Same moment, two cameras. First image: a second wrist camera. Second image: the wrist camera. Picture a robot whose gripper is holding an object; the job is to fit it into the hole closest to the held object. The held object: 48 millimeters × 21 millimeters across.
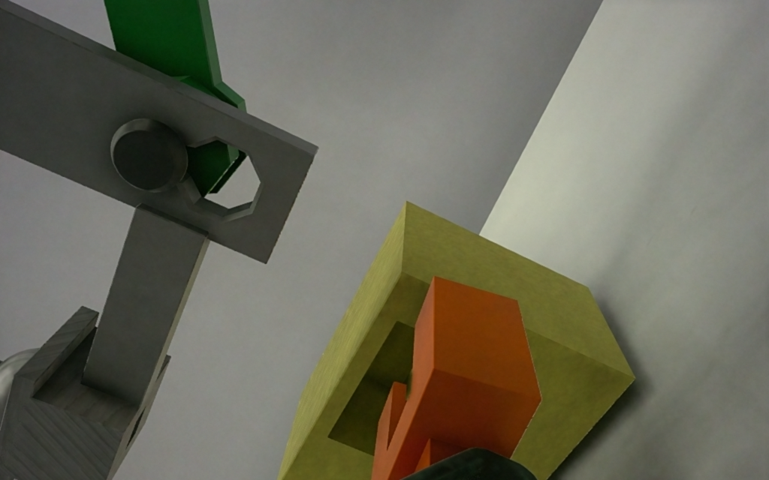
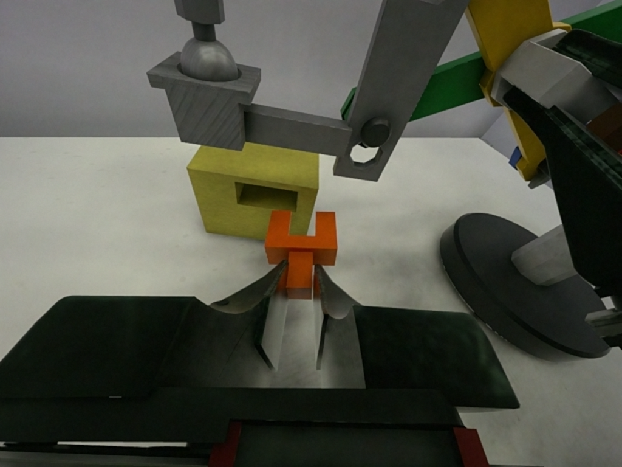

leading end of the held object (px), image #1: (443, 365)
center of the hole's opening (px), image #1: (395, 397)
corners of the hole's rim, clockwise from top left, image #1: (396, 320), (470, 353), (393, 464), (326, 437)
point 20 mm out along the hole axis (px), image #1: (392, 445)
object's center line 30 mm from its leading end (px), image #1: (445, 454)
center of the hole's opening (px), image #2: (267, 198)
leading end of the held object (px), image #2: (303, 220)
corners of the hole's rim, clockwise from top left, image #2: (234, 181), (299, 191), (295, 212), (237, 204)
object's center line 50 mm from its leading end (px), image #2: (300, 276)
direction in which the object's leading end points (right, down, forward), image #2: [0.03, -0.76, 0.65]
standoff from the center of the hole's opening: 20 mm
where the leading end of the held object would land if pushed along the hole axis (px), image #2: (304, 202)
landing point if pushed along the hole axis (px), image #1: (441, 320)
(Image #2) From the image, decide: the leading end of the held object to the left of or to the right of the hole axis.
right
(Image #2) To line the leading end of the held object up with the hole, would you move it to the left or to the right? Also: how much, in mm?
left, 32 mm
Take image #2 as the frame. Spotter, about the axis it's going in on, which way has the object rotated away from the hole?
Counterclockwise
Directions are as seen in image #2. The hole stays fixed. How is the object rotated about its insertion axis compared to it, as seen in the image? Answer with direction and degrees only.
counterclockwise 10 degrees
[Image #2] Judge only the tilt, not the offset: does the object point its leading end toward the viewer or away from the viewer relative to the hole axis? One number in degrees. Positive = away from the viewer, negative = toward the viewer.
1
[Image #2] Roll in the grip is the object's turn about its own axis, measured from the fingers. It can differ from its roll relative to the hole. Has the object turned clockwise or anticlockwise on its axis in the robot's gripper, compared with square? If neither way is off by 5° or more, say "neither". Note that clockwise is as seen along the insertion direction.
neither
